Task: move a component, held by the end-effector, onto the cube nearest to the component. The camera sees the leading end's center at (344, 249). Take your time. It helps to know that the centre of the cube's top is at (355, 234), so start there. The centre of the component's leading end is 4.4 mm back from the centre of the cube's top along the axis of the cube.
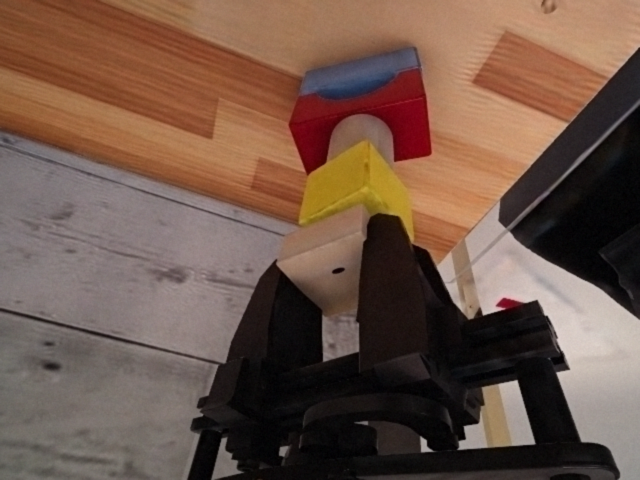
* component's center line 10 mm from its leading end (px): (341, 271)
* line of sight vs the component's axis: 43.8°
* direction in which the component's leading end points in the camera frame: [0.13, -0.67, 0.73]
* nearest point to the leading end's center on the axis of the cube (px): (355, 243)
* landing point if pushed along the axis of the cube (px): (345, 240)

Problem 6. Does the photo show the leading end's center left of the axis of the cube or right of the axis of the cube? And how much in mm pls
left, 3.5 mm

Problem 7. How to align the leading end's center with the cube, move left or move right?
right

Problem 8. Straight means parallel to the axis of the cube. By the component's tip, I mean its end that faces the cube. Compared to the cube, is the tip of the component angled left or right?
Right.

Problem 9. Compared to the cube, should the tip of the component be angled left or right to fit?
Left.

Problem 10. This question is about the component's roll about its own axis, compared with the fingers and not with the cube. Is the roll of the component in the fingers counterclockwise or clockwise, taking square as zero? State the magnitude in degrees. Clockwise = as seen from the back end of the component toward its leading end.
clockwise, 5.7°

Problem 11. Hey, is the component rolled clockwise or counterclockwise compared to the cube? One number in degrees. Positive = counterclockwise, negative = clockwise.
-5.9

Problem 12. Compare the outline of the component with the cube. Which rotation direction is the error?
Clockwise

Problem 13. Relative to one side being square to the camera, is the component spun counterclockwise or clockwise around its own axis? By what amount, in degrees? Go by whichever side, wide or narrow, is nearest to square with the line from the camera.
counterclockwise, 34.9°

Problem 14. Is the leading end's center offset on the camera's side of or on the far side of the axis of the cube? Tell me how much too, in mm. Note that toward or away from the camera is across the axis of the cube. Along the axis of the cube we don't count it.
far side, 3.2 mm

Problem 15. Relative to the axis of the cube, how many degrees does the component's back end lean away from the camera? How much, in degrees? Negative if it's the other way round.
-2.7
